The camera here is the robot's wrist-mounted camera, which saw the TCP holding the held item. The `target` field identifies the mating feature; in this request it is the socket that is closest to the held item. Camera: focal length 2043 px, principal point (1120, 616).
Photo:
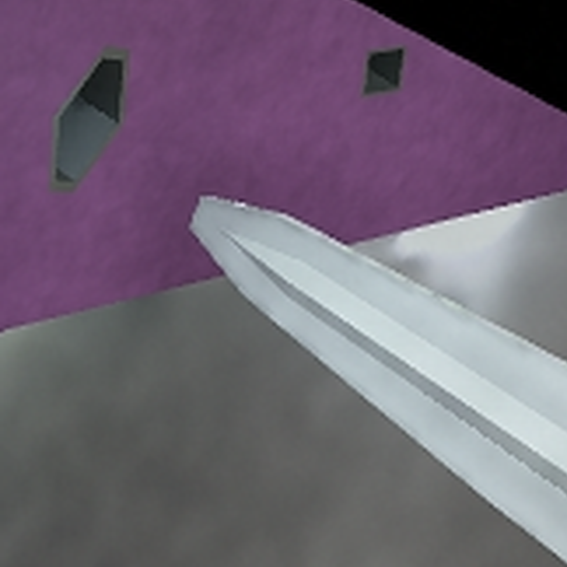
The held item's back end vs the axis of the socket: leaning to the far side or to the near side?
far side

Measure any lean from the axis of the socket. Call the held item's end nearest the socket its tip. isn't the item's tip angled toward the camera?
yes

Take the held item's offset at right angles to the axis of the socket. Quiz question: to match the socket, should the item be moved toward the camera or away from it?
Toward it

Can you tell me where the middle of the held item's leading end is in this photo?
(201, 212)

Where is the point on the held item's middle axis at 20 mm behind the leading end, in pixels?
(461, 387)

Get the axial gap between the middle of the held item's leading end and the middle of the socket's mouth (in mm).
5.4 mm

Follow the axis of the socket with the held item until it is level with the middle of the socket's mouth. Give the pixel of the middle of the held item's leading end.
(139, 168)

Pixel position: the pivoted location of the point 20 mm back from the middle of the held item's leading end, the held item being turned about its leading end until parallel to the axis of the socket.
(446, 383)
